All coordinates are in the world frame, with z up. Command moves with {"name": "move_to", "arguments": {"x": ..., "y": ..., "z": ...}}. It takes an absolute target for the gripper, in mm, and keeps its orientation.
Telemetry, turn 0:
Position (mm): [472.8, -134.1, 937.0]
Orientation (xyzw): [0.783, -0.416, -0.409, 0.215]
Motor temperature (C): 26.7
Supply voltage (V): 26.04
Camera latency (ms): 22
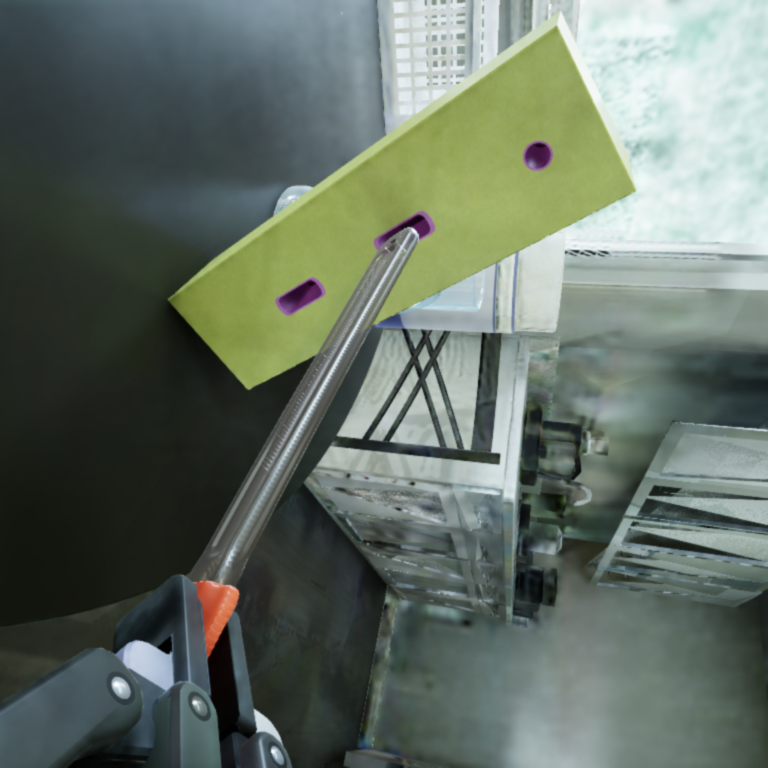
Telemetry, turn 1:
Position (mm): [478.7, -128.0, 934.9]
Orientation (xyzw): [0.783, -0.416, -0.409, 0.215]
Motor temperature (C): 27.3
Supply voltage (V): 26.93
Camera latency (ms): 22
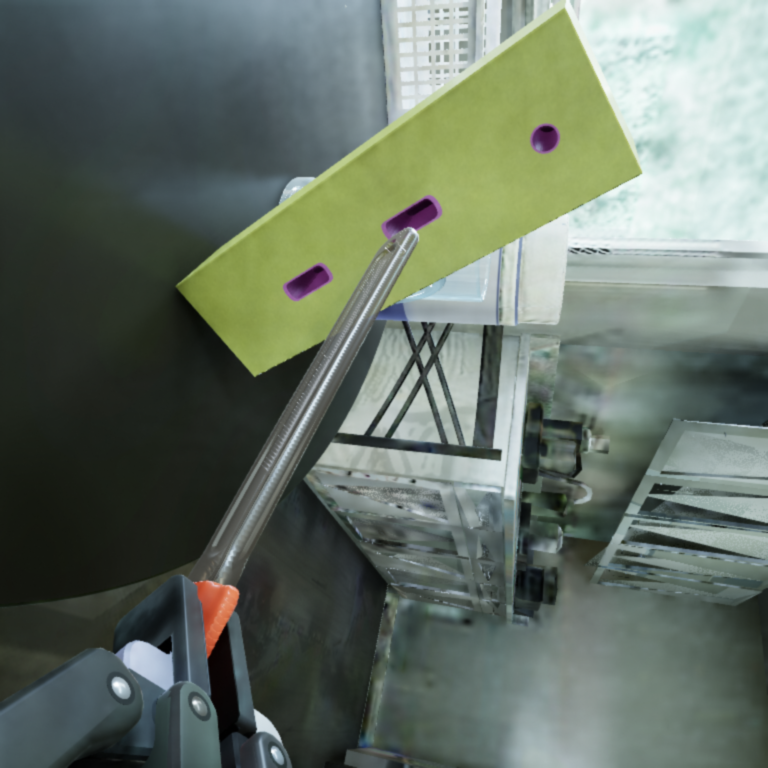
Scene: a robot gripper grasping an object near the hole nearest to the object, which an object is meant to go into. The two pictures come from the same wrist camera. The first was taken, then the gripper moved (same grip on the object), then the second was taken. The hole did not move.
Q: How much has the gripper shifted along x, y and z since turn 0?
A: [5.9, 6.1, -2.1]
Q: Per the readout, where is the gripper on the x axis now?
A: 478.7
